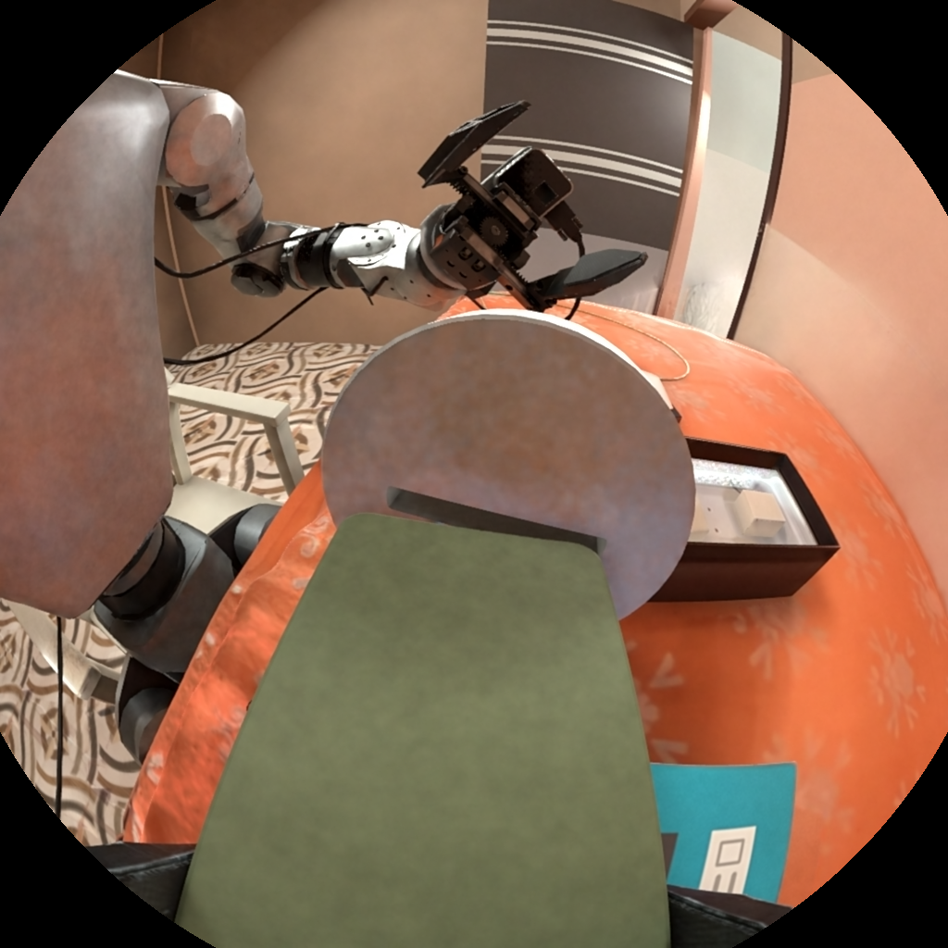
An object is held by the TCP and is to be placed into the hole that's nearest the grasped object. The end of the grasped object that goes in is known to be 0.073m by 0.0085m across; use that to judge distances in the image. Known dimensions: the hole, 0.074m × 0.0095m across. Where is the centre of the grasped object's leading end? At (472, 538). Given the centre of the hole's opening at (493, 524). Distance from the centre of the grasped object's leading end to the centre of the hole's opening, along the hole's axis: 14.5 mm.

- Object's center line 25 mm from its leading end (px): (465, 605)
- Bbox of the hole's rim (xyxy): [386, 484, 609, 561]
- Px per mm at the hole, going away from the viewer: 2.5
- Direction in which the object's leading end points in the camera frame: [0.06, -0.49, 0.87]
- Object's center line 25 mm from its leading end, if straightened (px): (446, 602)
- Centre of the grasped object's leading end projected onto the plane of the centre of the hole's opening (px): (483, 509)

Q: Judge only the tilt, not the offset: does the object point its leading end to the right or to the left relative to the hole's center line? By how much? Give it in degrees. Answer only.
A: 10 degrees left

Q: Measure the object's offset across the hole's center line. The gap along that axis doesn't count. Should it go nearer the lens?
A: No

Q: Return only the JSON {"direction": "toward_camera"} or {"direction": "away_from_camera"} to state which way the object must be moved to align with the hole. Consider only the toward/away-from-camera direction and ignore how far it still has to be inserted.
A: {"direction": "away_from_camera"}

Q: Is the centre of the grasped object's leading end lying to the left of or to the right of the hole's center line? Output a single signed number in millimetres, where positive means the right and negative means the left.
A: -4.4

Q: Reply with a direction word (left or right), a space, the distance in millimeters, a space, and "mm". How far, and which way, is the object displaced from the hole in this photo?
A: left 4.4 mm
